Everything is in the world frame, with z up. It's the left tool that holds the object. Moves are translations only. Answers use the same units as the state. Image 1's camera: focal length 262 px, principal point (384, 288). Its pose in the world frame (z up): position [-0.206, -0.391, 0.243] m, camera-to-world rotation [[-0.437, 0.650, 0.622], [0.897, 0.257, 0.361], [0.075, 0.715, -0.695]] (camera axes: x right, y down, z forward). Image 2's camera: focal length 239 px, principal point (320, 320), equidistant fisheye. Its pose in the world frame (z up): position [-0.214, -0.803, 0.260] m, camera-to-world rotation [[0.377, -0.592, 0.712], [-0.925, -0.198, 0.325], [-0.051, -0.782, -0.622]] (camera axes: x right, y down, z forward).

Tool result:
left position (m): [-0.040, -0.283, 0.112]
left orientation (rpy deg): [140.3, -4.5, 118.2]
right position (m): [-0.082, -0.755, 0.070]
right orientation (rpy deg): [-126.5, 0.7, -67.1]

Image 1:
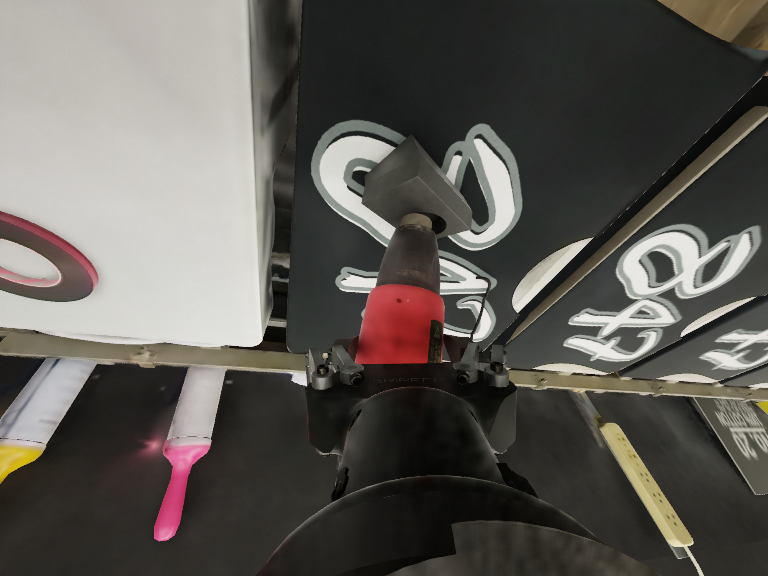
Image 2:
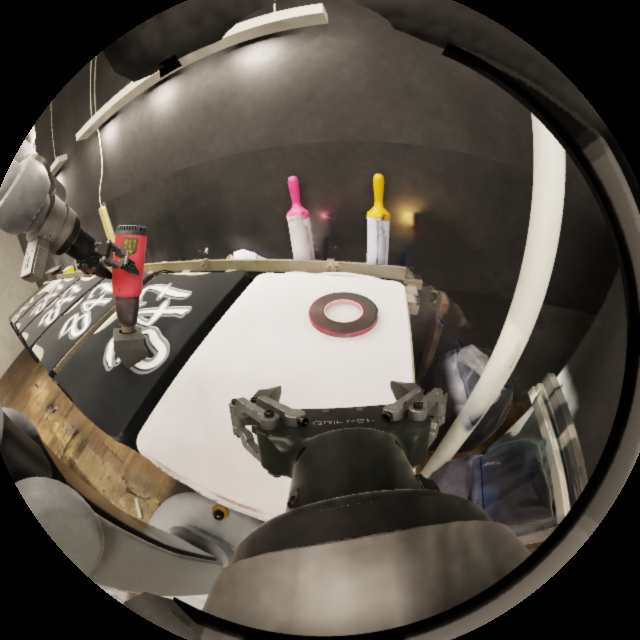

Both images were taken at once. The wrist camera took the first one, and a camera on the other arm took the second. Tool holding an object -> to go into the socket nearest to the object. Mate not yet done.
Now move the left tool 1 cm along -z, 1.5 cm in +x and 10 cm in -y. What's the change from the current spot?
[0.015, -0.100, -0.010]
